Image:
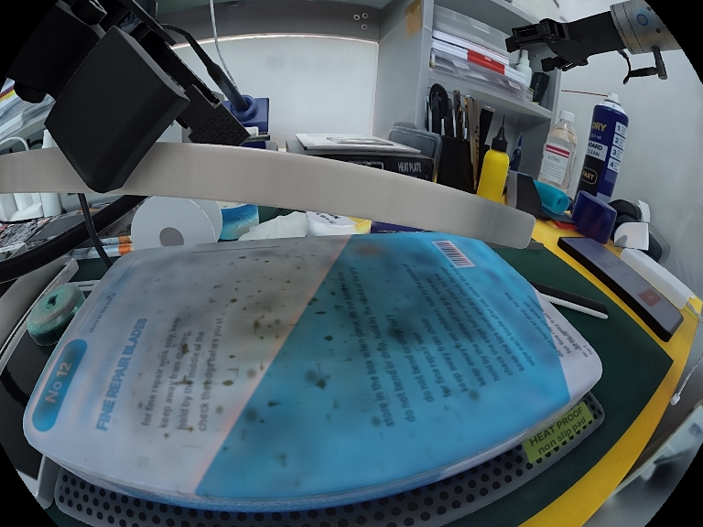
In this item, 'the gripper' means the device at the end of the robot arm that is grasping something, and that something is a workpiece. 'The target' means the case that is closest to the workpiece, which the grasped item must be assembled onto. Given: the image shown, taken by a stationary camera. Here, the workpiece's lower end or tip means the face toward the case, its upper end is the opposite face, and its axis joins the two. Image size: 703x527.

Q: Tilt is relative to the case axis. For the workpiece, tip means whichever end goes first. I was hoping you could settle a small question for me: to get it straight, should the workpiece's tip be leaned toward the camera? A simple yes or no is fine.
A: No
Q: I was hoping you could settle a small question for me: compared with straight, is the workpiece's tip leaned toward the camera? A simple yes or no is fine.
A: Yes
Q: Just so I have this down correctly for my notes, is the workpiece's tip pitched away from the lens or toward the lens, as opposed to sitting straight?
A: Toward
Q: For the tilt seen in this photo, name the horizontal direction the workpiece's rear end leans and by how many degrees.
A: Right, 11°
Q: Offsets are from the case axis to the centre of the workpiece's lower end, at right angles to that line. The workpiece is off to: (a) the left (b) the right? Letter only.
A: a
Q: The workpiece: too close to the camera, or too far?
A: Too far
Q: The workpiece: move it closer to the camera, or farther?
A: Closer
